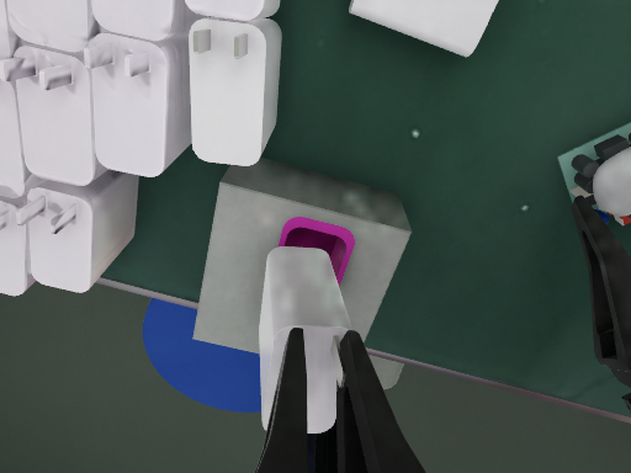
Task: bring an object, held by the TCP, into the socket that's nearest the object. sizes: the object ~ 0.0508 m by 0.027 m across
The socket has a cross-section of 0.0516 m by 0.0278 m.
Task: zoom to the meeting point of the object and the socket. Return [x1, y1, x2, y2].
[190, 113, 550, 473]
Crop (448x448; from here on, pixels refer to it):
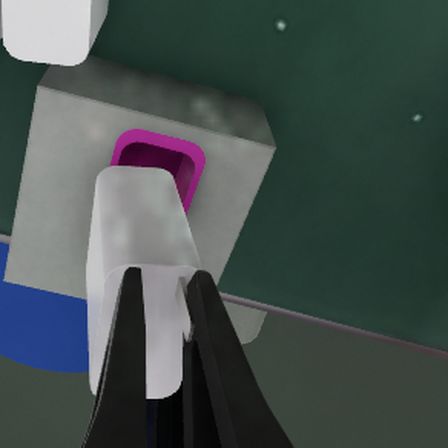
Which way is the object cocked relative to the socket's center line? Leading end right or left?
left
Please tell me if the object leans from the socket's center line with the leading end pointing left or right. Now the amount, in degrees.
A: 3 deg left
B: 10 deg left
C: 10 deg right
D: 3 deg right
B
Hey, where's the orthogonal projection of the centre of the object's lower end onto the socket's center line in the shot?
[142, 227]
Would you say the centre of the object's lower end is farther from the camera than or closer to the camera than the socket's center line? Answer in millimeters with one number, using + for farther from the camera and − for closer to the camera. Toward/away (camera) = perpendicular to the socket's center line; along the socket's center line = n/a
1.0
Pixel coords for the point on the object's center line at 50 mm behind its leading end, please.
[145, 335]
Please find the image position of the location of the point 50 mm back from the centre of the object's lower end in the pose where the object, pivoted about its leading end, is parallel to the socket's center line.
[114, 336]
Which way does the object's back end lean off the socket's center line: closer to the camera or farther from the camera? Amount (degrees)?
closer, 1 deg
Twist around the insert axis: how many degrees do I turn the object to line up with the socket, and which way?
6°, clockwise
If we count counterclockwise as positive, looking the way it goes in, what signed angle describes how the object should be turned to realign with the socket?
-6°
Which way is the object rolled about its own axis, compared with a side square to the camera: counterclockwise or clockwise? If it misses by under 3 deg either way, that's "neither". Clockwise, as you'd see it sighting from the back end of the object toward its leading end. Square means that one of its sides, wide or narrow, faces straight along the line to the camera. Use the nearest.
clockwise
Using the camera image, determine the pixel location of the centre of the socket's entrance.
[144, 205]
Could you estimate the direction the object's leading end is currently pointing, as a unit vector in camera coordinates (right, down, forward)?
[-0.14, -0.47, 0.87]
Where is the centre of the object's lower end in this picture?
[128, 228]
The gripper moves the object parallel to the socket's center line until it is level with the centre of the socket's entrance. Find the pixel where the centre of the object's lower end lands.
[131, 205]
